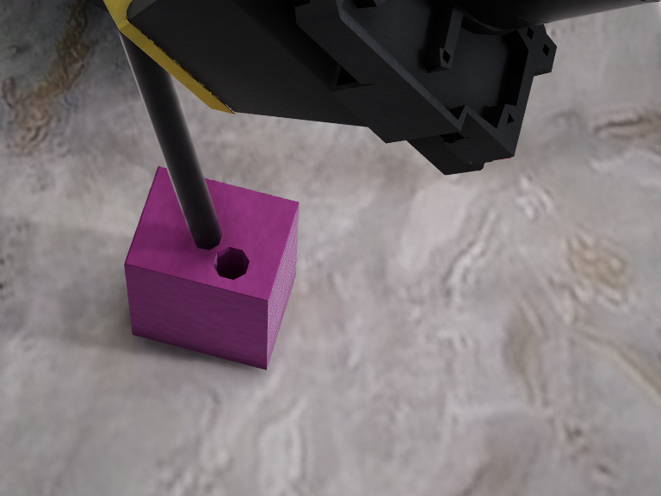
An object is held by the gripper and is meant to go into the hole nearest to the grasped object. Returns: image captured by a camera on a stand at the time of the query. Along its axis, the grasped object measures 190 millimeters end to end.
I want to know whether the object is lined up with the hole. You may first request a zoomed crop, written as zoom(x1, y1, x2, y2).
zoom(140, 150, 300, 310)
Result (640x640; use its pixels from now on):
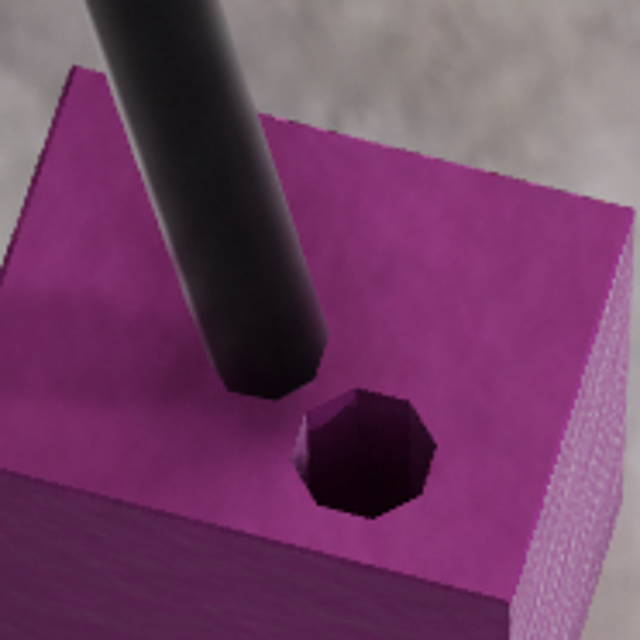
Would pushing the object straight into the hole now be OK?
Not yet. Swing the object's rear end 8 degrees right and 2 degrees toward the camera, pivoting on its leading end. Shift the object 6 mm right and 6 mm toward the camera. Then guide it straight in.
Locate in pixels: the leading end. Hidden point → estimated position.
[272, 358]
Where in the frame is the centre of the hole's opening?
[363, 453]
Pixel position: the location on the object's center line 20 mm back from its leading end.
[224, 218]
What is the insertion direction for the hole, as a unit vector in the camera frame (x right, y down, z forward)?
[-0.03, 0.44, 0.90]
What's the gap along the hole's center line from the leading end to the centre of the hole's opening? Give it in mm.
3 mm
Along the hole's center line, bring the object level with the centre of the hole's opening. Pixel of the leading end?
[272, 377]
